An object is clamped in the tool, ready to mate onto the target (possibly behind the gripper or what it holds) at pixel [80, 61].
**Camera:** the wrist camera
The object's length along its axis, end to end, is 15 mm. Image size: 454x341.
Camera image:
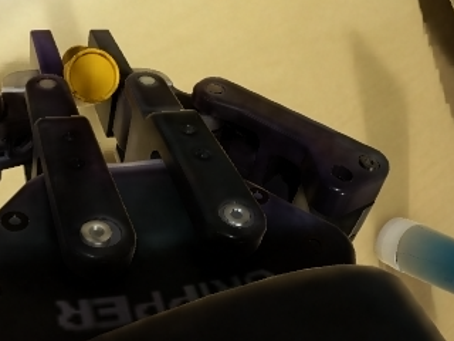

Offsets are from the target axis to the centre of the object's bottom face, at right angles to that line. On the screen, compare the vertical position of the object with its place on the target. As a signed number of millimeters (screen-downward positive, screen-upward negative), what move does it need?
-8.3 mm
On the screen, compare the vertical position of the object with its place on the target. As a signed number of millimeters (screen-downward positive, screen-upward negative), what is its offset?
+8.3 mm
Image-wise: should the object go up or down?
Up
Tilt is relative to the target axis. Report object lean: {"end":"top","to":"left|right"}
{"end":"top","to":"right"}
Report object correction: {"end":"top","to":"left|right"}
{"end":"top","to":"left"}
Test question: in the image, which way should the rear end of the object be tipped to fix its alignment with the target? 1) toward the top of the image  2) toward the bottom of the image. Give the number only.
2
